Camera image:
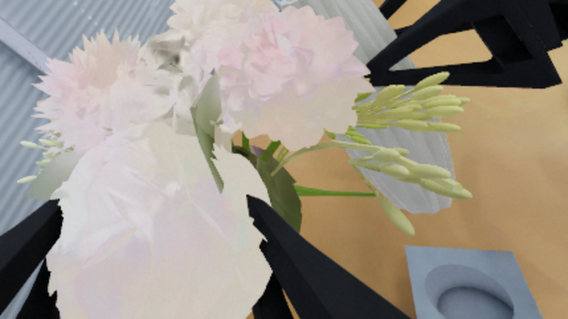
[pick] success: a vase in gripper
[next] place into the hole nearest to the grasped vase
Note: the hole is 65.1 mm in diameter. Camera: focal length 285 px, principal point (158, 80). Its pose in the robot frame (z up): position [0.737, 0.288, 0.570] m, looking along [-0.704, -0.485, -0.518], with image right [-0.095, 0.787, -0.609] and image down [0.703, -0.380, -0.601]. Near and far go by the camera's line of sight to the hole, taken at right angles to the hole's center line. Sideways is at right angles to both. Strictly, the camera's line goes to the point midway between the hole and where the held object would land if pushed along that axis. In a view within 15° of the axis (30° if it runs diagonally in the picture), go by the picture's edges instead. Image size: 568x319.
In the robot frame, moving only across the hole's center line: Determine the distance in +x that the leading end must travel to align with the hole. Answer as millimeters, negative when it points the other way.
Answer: -2.9
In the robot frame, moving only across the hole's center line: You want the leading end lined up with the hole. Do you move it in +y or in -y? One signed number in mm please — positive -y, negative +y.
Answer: 6.5
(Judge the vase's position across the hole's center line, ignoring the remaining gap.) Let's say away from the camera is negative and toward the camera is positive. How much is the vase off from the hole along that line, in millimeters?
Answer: +3.1 mm
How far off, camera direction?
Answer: 3.1 mm too close to the camera.
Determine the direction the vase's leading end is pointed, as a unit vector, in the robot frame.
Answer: [0.36, 0.05, -0.93]
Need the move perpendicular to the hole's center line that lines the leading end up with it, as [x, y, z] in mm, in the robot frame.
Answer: [-2.9, -6.5, -1.5]
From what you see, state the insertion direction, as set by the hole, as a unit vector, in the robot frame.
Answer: [0.36, 0.05, -0.93]
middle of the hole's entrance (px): (465, 294)
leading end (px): (418, 191)
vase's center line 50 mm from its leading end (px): (396, 150)
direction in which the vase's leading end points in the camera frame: [0.57, 0.79, 0.21]
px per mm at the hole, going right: 1.2
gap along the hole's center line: 154.1 mm
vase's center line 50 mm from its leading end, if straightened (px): (396, 150)
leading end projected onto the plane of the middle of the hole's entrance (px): (475, 298)
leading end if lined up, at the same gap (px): (408, 190)
